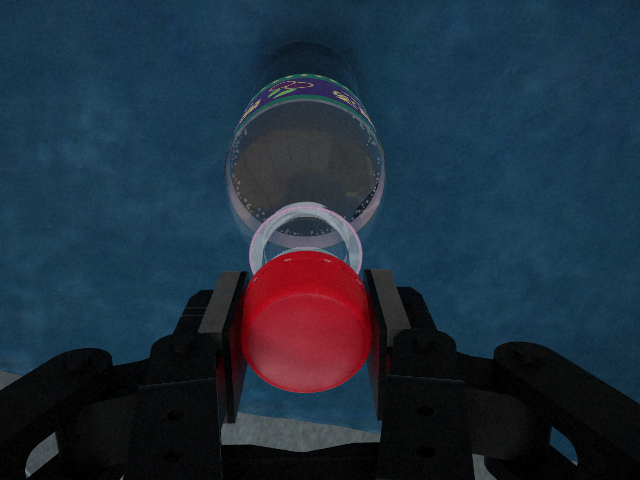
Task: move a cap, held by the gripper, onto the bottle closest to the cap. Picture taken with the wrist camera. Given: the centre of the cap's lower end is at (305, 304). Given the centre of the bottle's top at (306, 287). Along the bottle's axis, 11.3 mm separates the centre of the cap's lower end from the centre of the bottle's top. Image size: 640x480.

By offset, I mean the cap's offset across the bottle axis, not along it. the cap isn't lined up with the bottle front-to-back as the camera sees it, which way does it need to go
back, away from the camera
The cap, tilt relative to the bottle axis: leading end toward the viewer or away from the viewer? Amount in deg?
Away, 0.8 degrees
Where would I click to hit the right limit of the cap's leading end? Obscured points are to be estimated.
(366, 304)
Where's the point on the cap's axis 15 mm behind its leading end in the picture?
(306, 340)
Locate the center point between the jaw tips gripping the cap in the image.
(306, 314)
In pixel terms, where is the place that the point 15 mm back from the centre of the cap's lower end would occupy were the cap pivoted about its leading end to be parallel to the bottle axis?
(305, 340)
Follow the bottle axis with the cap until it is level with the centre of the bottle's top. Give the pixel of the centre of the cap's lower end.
(305, 281)
